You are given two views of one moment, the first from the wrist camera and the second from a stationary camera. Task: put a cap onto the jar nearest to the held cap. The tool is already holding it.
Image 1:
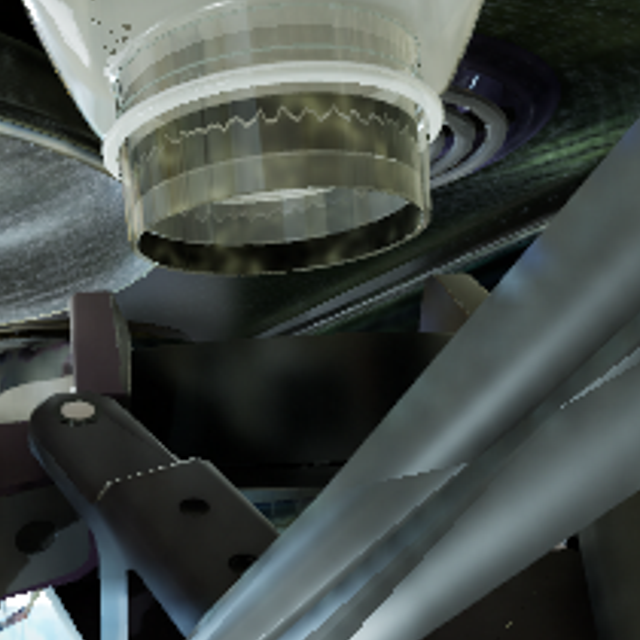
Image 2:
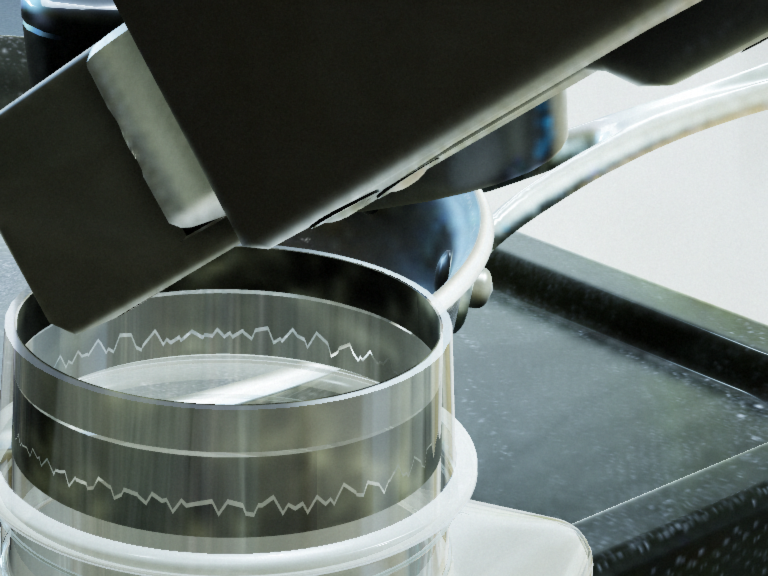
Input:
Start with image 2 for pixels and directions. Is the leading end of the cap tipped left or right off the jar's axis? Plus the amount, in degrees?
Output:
Right, 6°
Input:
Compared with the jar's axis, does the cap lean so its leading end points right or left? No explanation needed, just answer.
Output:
Right
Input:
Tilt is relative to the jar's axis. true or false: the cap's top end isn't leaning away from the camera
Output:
false
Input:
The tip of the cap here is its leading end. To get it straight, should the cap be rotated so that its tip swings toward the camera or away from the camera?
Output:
Away from the camera
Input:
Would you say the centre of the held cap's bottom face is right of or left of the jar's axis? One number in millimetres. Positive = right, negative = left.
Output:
8
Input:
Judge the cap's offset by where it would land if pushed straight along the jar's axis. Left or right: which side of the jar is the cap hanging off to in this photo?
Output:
right
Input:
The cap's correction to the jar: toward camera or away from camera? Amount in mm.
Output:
Away from camera, 3 mm.
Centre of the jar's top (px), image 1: [276, 236]
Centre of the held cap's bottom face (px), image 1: [288, 347]
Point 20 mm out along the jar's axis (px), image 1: [287, 355]
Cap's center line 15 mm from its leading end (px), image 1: [294, 446]
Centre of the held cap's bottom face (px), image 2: [305, 151]
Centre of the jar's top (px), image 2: [230, 317]
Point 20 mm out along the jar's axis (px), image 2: [233, 141]
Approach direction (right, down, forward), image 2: [-0.04, 0.93, 0.36]
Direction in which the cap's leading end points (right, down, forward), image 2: [0.06, 0.95, 0.29]
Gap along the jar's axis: 20 mm
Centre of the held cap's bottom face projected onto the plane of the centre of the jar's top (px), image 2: [299, 330]
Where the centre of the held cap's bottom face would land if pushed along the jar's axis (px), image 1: [277, 221]
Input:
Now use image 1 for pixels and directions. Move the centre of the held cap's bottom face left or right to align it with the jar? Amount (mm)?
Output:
0 mm
